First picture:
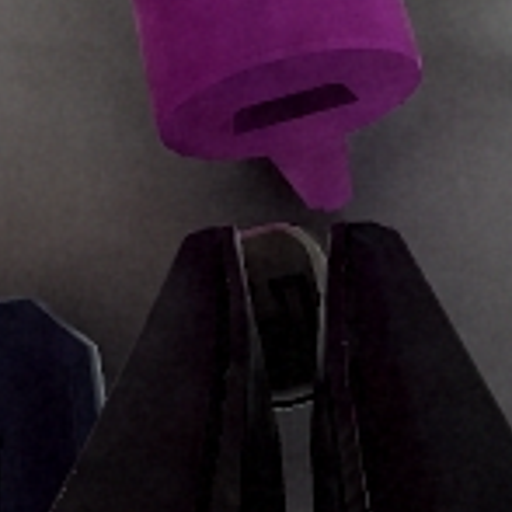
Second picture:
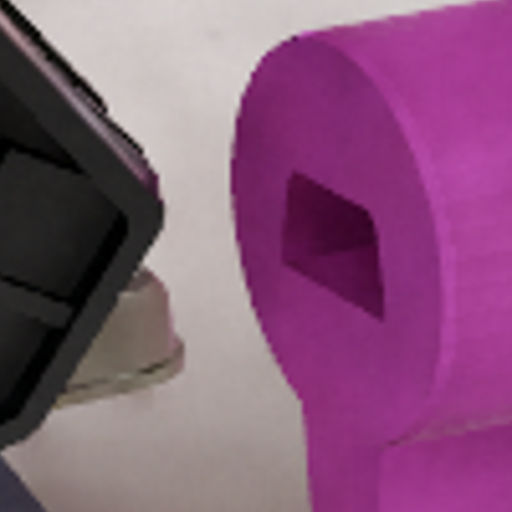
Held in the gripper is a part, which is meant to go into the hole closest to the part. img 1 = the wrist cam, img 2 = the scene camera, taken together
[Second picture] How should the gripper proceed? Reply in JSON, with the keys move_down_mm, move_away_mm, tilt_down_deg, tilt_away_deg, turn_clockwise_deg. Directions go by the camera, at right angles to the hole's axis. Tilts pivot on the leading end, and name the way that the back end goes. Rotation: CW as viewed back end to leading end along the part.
{"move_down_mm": -1.2, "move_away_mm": -5.1, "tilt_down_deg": -1, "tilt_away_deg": -1, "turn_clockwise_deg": 0}
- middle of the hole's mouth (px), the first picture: (292, 107)
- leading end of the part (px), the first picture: (259, 222)
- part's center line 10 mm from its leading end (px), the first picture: (293, 375)
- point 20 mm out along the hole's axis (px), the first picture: (367, 412)
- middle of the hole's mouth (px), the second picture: (331, 241)
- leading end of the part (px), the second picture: (166, 300)
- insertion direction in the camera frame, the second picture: [0.94, -0.16, 0.29]
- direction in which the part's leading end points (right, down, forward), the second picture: [0.94, -0.19, 0.28]
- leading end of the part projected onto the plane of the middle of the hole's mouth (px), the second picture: (285, 277)
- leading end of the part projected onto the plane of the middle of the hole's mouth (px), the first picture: (239, 136)
